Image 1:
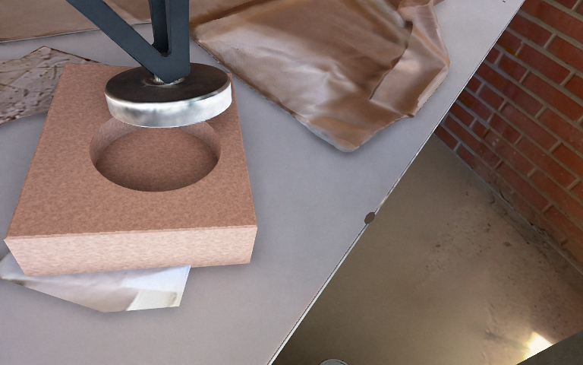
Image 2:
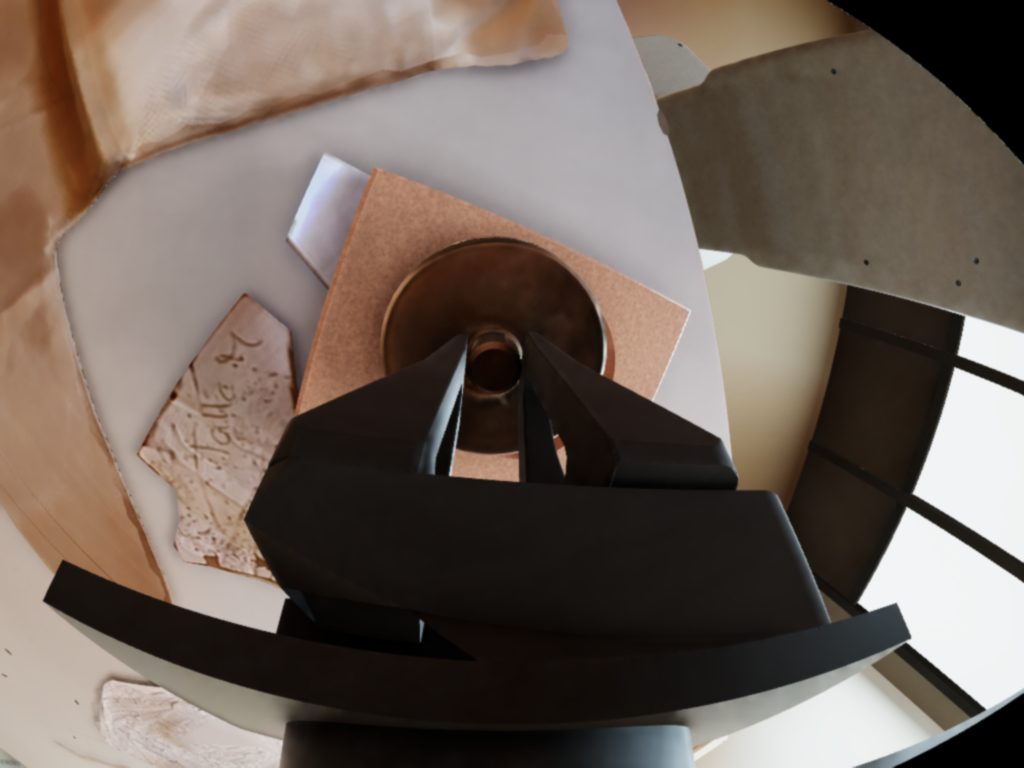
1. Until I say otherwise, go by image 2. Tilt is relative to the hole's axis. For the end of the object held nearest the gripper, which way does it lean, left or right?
left
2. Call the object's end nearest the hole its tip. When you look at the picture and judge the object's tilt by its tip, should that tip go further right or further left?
The tip should go further left.
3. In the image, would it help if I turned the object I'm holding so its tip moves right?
No
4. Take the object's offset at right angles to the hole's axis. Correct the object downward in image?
Yes
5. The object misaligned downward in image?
No
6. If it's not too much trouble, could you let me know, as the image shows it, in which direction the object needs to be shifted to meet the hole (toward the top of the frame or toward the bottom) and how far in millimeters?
Toward the bottom of the frame, 16.8 mm
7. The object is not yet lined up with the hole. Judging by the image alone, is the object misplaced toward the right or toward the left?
Toward the left
